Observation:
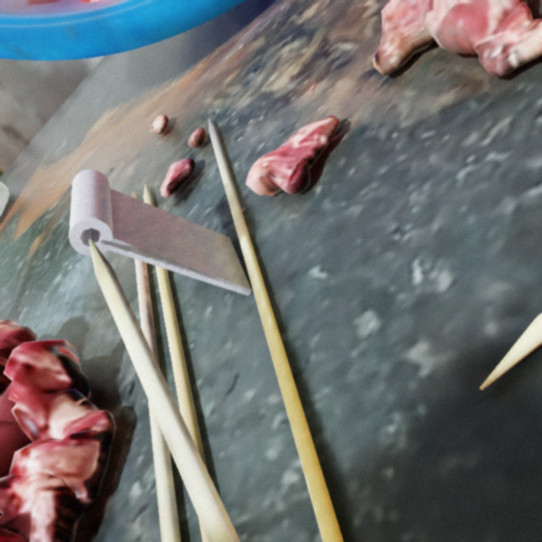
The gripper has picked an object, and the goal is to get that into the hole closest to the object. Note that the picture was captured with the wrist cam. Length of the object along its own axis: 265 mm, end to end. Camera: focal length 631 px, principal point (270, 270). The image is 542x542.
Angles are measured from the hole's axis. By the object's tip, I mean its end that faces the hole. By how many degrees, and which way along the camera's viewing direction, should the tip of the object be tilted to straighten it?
7° away from the camera

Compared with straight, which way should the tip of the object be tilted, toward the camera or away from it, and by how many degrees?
Away from the camera, 7°

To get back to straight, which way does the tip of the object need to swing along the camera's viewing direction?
Away from the camera

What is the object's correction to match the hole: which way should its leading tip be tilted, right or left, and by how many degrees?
Right, 13 degrees

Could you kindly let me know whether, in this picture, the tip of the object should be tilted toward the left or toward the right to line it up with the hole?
The tip should be tilted toward the right.

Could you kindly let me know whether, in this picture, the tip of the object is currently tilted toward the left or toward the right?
The tip is tilted toward the left.
